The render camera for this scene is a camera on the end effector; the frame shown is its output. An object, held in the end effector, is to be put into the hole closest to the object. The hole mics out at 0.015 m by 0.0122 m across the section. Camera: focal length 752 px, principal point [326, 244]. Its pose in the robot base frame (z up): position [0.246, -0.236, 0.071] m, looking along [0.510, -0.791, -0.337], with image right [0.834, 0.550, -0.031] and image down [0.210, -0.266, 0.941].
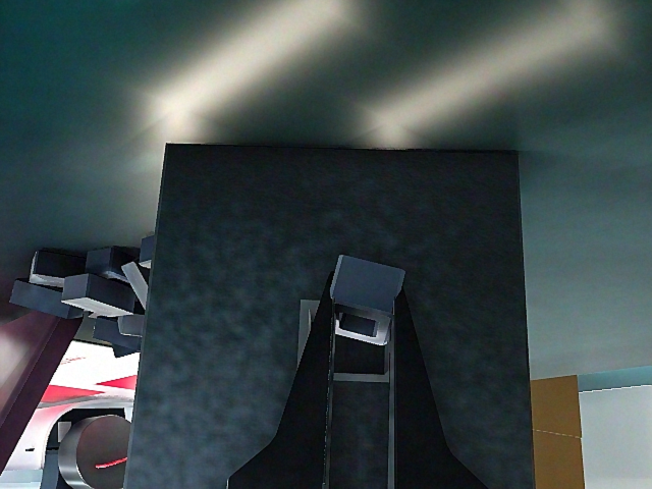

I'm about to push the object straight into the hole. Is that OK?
No. Roll the object 12° counterclockwise, as seen from its rear end. Shift the object 2.2 mm left and 1.7 mm down in the image. Then guide it straight in.
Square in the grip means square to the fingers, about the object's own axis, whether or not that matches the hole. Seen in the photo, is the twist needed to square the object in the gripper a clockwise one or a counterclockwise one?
It's a counterclockwise twist.
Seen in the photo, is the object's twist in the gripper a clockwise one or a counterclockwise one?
It's a clockwise twist.
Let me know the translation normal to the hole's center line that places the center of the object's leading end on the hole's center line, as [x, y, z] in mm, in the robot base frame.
[-1.8, -1.2, 1.8]
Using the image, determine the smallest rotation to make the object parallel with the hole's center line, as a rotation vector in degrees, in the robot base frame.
[1, 1, 0]
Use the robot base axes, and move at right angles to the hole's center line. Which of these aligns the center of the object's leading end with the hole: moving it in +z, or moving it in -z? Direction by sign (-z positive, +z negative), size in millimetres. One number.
-1.8
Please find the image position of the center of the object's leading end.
[361, 319]
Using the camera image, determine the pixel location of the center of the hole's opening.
[348, 340]
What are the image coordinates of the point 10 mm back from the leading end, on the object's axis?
[363, 303]
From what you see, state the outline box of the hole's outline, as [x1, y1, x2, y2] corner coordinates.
[306, 307, 388, 374]
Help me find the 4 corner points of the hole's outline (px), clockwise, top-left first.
[309, 307], [388, 309], [388, 374], [306, 371]
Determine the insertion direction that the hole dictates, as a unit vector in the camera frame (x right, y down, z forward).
[0.01, 0.34, 0.94]
